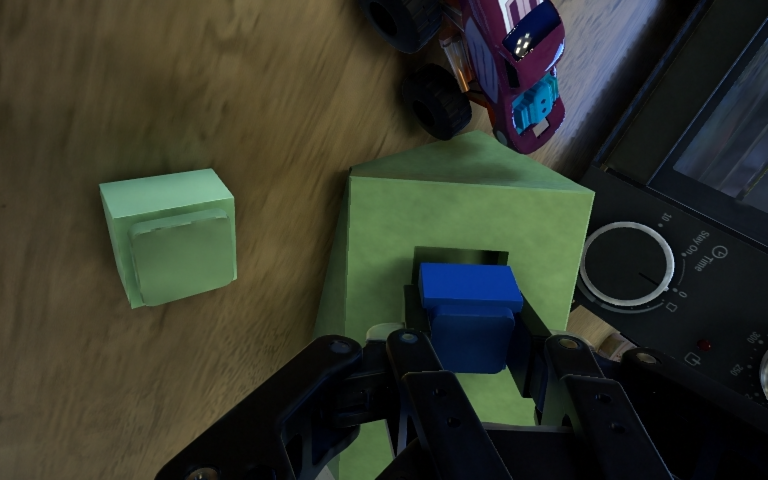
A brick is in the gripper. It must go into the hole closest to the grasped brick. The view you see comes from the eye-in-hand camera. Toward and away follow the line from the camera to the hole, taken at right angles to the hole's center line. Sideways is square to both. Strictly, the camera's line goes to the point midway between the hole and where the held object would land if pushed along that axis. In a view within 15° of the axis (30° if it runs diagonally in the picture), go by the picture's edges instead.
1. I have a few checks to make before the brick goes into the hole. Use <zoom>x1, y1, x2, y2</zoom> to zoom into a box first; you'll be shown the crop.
<zoom>370, 220, 540, 390</zoom>
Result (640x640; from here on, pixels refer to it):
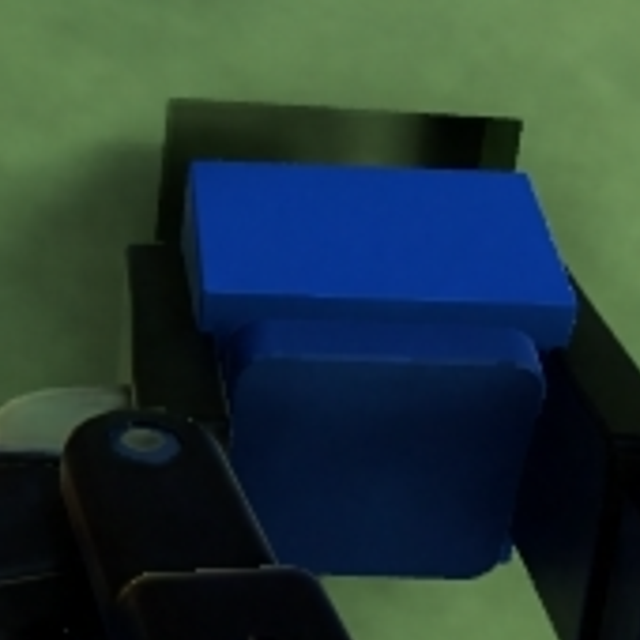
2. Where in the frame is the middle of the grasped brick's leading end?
(336, 297)
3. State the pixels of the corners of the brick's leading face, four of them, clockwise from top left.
(188, 158), (528, 171), (469, 421), (163, 411)
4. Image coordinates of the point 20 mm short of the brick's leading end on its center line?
(366, 442)
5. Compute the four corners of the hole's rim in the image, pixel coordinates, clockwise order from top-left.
(167, 97), (523, 119), (472, 435), (138, 416)
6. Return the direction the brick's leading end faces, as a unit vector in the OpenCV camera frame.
[0.01, -0.54, 0.84]
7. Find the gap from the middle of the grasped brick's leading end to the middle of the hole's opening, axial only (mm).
6.3 mm
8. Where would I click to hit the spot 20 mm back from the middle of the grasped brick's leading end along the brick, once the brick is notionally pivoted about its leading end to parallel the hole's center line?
(372, 395)
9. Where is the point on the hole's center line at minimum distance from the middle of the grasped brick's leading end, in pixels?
(334, 298)
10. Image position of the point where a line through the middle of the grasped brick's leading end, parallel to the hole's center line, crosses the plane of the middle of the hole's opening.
(327, 270)
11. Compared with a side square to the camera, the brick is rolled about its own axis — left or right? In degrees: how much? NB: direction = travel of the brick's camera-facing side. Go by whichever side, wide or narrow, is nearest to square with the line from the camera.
Right, 16°
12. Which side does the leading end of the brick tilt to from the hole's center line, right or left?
Right
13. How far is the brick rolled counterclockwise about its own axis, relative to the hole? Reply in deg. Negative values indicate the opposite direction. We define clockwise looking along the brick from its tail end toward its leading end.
+1
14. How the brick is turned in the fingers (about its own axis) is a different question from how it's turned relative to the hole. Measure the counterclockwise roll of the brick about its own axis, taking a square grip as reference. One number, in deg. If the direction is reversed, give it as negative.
0
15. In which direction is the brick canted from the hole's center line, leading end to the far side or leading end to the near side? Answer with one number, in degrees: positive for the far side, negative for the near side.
-13
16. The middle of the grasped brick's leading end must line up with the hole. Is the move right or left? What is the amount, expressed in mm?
Left, 0.2 mm
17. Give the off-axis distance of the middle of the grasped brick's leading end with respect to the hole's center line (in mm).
0.2 mm
